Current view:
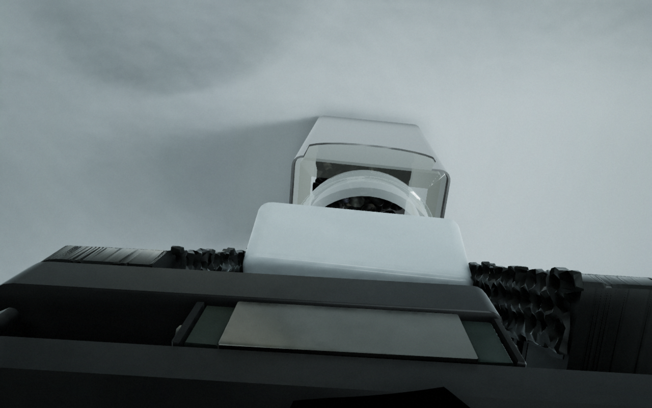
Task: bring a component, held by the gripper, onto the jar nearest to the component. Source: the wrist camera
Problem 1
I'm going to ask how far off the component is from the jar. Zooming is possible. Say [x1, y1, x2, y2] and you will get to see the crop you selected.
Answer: [150, 48, 510, 408]
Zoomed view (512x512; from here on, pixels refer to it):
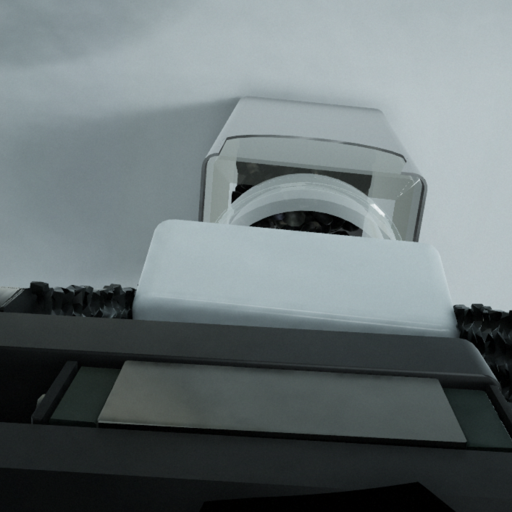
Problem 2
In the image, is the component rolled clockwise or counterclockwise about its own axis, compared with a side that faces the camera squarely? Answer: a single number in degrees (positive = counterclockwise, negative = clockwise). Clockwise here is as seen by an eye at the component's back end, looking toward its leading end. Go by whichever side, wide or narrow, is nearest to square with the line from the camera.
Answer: -4.2
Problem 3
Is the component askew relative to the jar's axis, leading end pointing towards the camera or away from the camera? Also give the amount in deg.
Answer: 16.6° towards
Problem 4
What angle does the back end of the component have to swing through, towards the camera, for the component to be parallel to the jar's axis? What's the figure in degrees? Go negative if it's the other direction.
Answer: +16.6
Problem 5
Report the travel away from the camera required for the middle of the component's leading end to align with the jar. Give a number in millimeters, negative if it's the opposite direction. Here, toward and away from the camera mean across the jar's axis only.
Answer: -3.1
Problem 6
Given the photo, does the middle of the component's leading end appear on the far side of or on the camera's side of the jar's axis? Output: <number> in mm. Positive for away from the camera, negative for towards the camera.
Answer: +3.1
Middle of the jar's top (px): (302, 300)
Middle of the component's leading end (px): (284, 335)
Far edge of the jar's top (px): (299, 394)
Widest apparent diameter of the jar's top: 214 px
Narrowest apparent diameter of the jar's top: 191 px
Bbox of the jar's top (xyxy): [198, 200, 408, 391]
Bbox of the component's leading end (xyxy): [153, 216, 444, 430]
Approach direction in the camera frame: [0.08, -0.32, 0.94]
